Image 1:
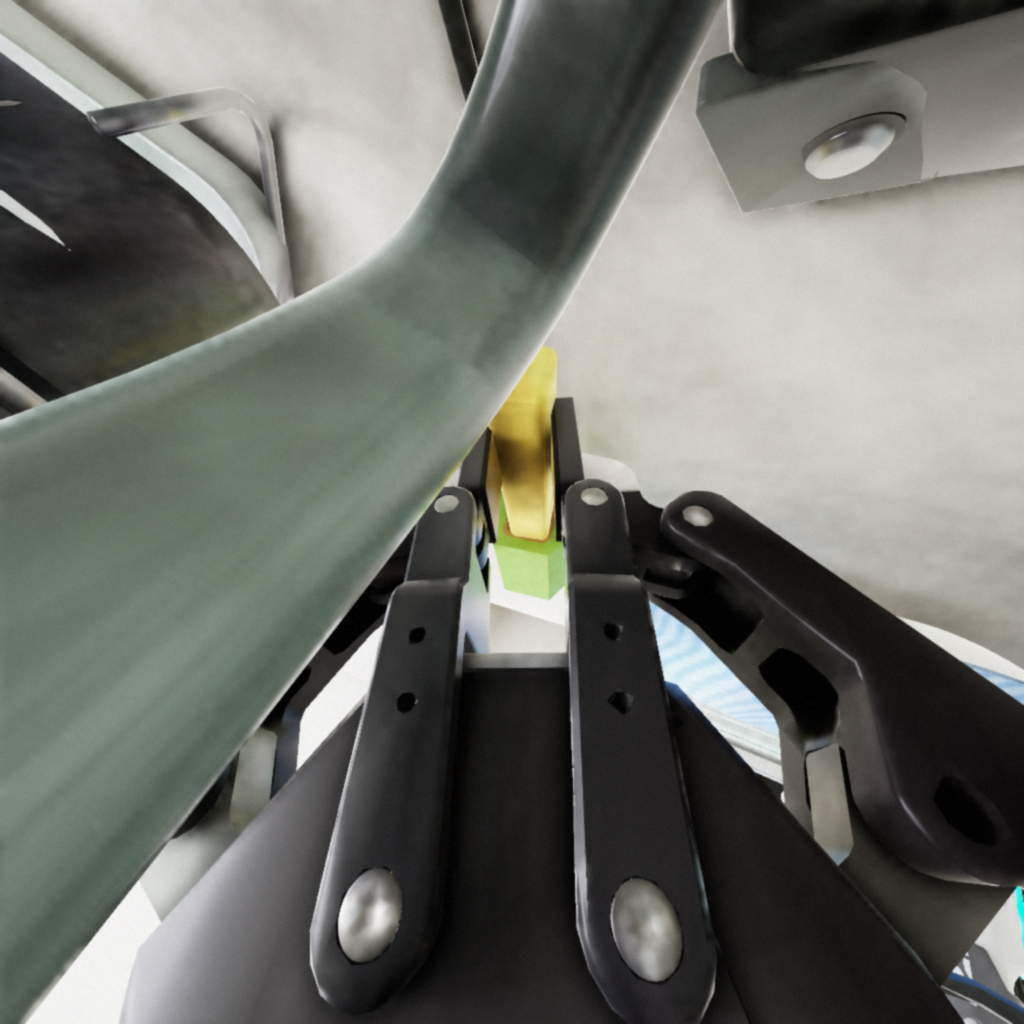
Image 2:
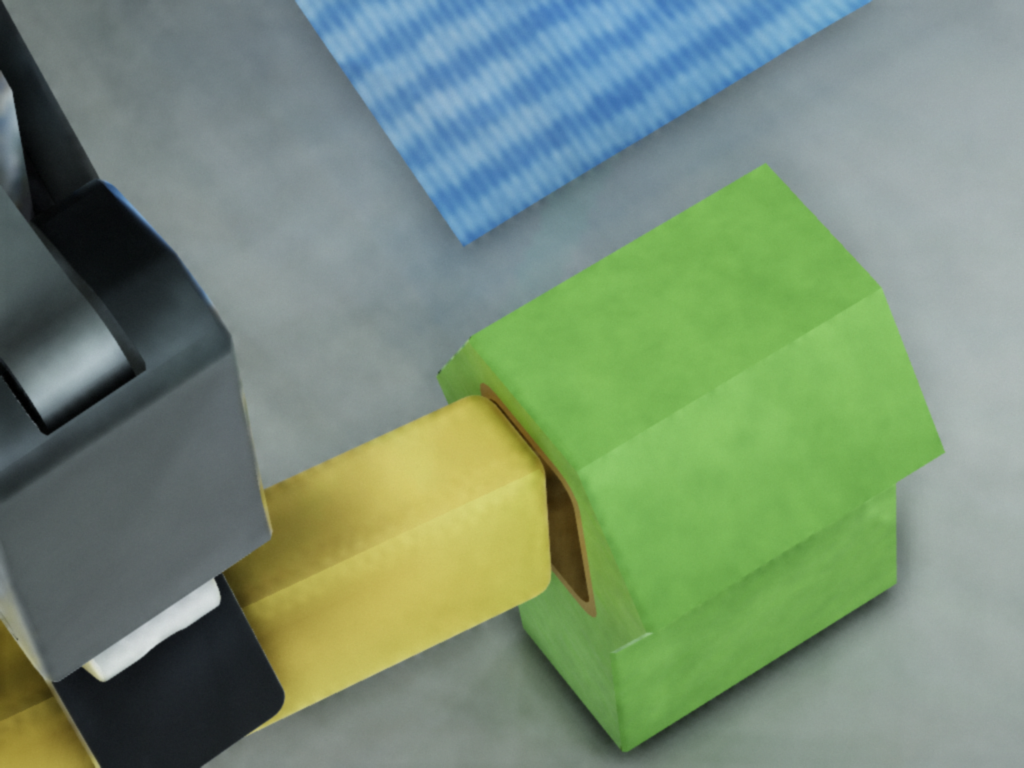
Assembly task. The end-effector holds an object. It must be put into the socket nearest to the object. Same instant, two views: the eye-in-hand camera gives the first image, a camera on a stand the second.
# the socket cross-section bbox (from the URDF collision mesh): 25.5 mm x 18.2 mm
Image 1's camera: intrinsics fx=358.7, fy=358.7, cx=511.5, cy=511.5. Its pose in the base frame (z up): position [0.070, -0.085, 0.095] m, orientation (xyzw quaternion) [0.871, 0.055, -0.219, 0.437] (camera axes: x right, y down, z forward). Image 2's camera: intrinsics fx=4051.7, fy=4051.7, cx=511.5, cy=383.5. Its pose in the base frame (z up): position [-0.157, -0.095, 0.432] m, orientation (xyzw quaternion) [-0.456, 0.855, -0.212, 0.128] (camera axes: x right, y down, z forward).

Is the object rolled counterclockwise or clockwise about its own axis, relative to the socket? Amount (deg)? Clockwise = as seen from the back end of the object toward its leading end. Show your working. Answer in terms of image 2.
Across its leading end, its midline runs from (490, 447) to (556, 527)
Matched to the socket, that would run from (490, 443) to (556, 531)
So it's rolled about 5° counterclockwise
Answer: counterclockwise, 5 degrees

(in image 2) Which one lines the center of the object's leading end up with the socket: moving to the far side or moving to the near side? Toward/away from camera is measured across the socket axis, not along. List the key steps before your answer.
Image 2: leading end at (523, 487), socket at (538, 501)
Image 1: leading end at (533, 516), socket at (532, 512)
Let g be the gap along the axis, d the offset away from image 2's camera, and s the offset downward in image 2
s ≈ -2.4 mm
In image 2 it looks 0.7 mm out along the axis: 0.97 g + 0.24 d = 0.7
In image 1 it looks 0.0 mm across the axis (right is positive): 0.77 d - 0.63 s = 0.0
Solving: g = 1.2 mm, d = -2.0 mm
Answer: far side

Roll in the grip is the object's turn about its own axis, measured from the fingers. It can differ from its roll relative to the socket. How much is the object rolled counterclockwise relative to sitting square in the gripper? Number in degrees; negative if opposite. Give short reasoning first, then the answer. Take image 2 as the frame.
Across its leading end, its midline runs from (490, 447) to (556, 527)
Square in the fingers, that would run from (491, 456) to (555, 518)
So it's rolled about 11° clockwise
Answer: -11

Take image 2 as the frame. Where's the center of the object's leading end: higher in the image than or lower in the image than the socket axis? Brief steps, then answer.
Leading end at (523, 487), socket at (538, 501)
Gap along the axis ≈ 1.2 mm
Pushed straight in, it lands at (531, 481)
Its miss has a component of 20.5 px toward the top of the picture
Scale that way ≈ 8.56 px/mm
Offset = 20.5 / 8.56 = 2.4 mm
Answer: higher

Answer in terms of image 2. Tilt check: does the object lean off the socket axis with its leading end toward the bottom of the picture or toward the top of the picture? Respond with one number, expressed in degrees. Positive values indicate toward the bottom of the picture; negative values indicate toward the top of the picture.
6

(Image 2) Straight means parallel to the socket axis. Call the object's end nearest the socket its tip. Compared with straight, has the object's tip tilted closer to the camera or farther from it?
Farther from the camera.

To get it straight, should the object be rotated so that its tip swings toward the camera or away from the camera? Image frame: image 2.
Toward the camera

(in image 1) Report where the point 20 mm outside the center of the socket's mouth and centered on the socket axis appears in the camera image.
(530, 481)

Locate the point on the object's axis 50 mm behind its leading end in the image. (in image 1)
(526, 435)

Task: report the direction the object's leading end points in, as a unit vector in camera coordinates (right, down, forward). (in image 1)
[0.09, 0.51, 0.86]

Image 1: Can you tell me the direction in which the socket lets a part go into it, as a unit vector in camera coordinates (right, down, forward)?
[0.10, 0.61, 0.78]

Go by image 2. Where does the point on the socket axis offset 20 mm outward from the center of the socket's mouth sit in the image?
(395, 588)

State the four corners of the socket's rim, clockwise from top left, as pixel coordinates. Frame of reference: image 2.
(485, 388), (571, 492), (591, 612), (508, 510)

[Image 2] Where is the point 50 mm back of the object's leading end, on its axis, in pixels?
(141, 666)

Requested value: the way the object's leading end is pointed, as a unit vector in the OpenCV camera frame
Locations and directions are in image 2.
[0.86, -0.40, 0.32]

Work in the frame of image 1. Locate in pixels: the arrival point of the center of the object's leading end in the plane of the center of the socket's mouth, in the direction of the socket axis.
(533, 518)
